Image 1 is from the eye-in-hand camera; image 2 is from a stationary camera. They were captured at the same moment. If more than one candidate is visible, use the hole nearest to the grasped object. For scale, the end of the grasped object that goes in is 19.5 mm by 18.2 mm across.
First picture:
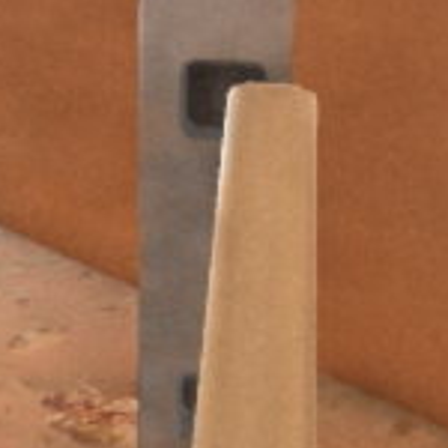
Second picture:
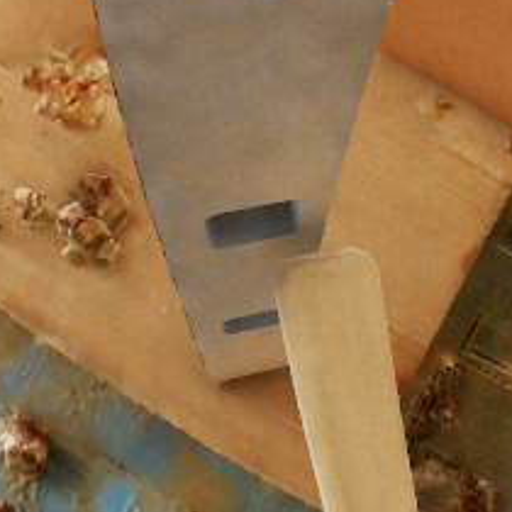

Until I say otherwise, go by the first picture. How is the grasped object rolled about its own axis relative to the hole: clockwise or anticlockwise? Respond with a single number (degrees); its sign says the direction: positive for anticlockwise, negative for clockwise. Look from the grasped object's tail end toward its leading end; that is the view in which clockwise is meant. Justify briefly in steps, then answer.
Across its leading end, its midline runs from [231, 107] to [310, 114]
Matched to the hole, that would run from [231, 109] to [310, 112]
So it's rolled about 3° clockwise
Final answer: -3

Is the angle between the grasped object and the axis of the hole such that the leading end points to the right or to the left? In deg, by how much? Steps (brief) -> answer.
Leading end at [270, 111]
50 mm back along its center line: [262, 280]
If it were straight, that would be at [266, 163]
The difference has a component of 5.2 px to the left
At about 5.68 px/mm, that's 5.2 / 5.68 = 0.9 mm
Its tail end leans asin(0.9 / 50) = 1° that way, so its leading end points to the right
Final answer: Right, 1 degree

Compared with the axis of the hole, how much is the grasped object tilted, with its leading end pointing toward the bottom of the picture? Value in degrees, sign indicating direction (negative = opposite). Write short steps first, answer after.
Leading end at [270, 111]
50 mm back along its center line: [262, 280]
If it were straight, that would be at [266, 163]
The difference has a component of 126.7 px toward the bottom of the picture
At about 5.44 px/mm, that's 126.7 / 5.44 = 23.3 mm
Its tail end leans asin(23.3 / 50) = 28° that way, so its leading end points toward the top of the picture
Final answer: -28

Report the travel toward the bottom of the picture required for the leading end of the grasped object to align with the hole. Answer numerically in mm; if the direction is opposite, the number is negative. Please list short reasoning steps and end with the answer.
Leading end at [270, 111], hole at [222, 100]
Gap along the axis ≈ 9.2 mm
Pushed straight in, it lands at [271, 104]
Its miss has a component of 3.0 px toward the bottom of the picture
Scale that way ≈ 4.21 px/mm
Offset = 3.0 / 4.21 = 0.7 mm
Final answer: -0.7
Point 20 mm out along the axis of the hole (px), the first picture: [216, 116]
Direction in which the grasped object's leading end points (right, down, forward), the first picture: [0.03, -0.65, 0.76]
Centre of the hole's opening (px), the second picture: [255, 225]
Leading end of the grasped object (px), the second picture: [320, 257]
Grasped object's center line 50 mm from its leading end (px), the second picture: [363, 479]
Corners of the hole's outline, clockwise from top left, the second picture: [203, 216], [307, 196], [301, 232], [208, 251]
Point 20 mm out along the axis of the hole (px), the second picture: [277, 320]
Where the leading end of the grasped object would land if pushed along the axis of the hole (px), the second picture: [310, 215]
